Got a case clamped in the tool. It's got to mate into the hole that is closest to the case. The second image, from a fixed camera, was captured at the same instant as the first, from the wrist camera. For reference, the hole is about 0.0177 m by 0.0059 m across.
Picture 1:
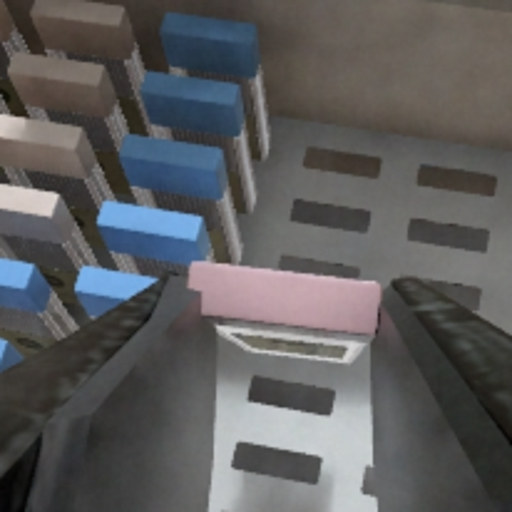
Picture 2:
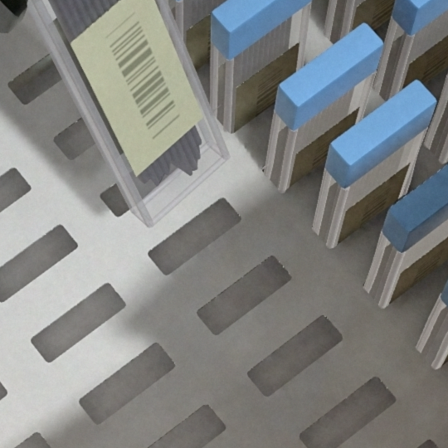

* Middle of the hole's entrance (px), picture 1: (291, 395)
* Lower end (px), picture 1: (301, 342)
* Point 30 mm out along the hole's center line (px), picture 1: (282, 344)
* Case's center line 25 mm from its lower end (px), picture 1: (297, 332)
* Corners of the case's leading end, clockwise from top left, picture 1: (251, 321), (355, 333), (352, 364), (247, 351)
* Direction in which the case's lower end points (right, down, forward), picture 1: [0.02, 0.11, 0.99]
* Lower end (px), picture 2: (181, 185)
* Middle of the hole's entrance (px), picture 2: (194, 236)
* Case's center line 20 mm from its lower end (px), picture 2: (150, 118)
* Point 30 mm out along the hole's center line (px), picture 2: (196, 174)
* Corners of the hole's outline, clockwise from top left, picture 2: (145, 252), (223, 195), (243, 219), (165, 277)
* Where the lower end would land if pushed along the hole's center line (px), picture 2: (181, 248)
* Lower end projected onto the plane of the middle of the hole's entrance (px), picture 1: (307, 396)

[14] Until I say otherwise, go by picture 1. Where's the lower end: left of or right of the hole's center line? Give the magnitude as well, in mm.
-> 3 mm right

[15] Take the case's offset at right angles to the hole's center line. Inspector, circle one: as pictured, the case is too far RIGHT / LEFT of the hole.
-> Right

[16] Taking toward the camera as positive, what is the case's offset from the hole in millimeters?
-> 1 mm

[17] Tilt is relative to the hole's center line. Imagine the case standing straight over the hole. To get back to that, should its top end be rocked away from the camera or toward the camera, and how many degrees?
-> Away from the camera, 17 degrees.

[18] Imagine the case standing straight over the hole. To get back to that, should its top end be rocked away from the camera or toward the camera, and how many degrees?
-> Away from the camera, 17 degrees.

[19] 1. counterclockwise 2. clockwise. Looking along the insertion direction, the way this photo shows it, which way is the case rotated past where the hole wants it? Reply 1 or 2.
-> 1

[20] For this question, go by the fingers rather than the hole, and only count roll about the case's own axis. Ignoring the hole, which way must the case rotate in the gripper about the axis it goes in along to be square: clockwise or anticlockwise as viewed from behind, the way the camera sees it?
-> anticlockwise

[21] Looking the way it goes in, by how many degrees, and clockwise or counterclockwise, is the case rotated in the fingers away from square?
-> It's rotated 7° clockwise away from square.
